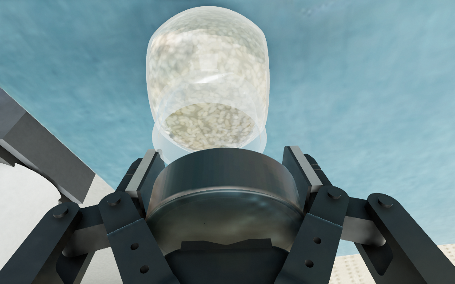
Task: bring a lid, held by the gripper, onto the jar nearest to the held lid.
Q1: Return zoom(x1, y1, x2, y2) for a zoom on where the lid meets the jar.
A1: zoom(50, 0, 330, 280)
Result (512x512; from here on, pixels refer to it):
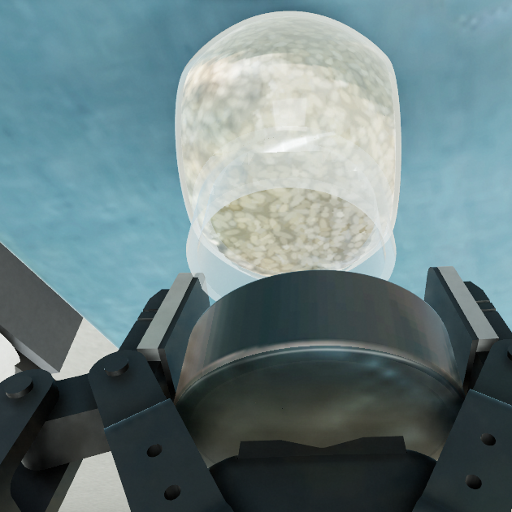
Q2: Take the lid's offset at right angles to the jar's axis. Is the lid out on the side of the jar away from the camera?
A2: Yes
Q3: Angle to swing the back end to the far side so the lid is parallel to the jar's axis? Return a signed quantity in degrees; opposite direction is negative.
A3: 4
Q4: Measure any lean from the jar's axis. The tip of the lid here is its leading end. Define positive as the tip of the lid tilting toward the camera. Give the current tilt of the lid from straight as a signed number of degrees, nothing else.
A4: -4
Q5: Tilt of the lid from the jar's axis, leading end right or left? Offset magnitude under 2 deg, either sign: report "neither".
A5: neither
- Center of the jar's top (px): x=292, y=263
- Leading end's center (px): x=319, y=362
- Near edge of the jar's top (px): x=289, y=176
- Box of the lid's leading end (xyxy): [188, 268, 449, 425]
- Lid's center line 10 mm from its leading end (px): x=320, y=397
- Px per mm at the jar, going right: 3.4
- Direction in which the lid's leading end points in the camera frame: [-0.02, -0.66, 0.75]
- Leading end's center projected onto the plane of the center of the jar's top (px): x=317, y=276
